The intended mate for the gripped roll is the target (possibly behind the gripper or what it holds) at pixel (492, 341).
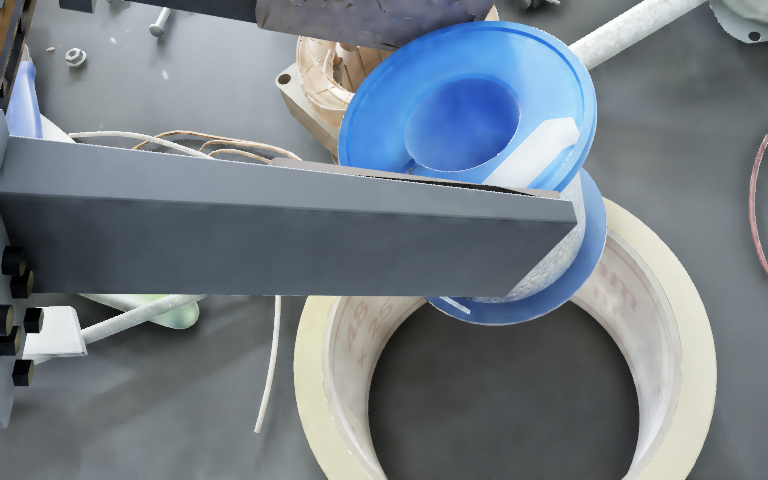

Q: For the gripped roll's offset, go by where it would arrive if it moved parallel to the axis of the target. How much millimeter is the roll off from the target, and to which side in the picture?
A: 4 mm to the right

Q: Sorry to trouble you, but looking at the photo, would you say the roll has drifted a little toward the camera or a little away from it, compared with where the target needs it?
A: away

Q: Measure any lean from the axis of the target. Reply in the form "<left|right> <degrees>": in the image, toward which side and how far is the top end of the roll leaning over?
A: left 8

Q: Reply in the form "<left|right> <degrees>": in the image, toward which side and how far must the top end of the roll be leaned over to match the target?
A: right 8

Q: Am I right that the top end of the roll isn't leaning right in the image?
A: Yes
